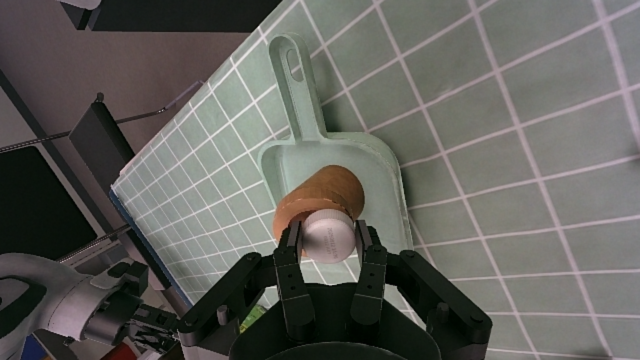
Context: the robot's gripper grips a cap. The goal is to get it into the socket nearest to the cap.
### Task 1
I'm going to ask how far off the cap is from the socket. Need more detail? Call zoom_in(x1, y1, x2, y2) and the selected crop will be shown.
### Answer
zoom_in(210, 140, 380, 310)
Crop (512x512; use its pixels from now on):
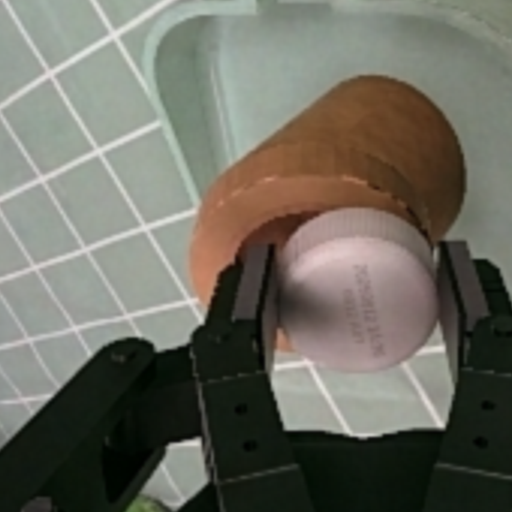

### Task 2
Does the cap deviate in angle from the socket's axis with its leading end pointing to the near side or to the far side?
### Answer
far side

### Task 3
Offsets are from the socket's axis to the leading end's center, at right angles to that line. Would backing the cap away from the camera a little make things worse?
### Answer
No
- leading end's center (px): (356, 274)
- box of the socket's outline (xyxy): [233, 212, 389, 326]
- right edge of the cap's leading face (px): (435, 274)
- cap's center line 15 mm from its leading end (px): (358, 310)
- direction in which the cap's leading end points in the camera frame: [0.00, -0.42, 0.91]
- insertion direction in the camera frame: [0.00, -0.55, 0.84]
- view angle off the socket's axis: 43.9°
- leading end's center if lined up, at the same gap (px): (311, 288)
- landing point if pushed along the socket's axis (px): (355, 258)
